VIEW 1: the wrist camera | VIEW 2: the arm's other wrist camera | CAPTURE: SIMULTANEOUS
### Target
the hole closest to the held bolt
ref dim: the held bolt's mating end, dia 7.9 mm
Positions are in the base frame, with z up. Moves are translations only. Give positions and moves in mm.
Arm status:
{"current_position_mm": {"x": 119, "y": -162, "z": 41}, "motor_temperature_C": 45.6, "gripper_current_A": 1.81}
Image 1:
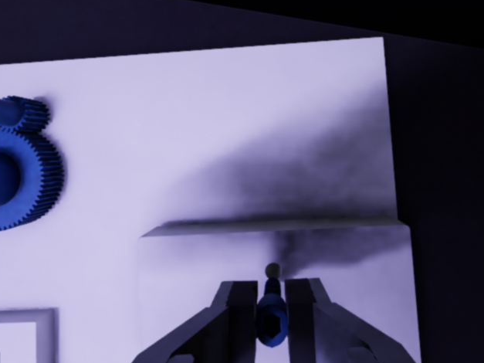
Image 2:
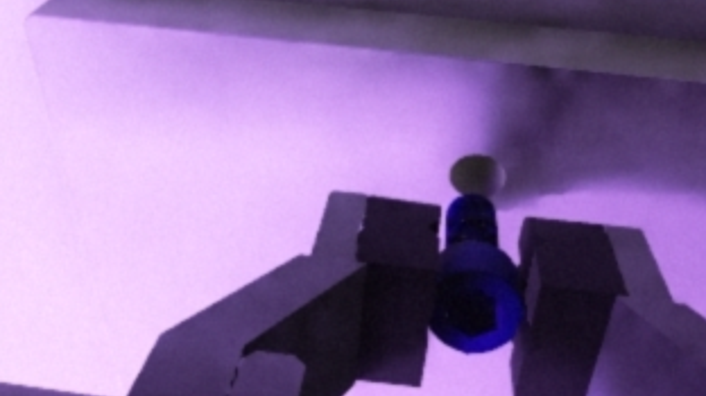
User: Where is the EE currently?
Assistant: {"x": 119, "y": -162, "z": 41}
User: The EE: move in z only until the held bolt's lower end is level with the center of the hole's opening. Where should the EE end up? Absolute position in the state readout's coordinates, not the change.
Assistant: {"x": 119, "y": -162, "z": 35}
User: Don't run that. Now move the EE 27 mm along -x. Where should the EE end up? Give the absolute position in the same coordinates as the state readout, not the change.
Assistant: {"x": 92, "y": -162, "z": 41}
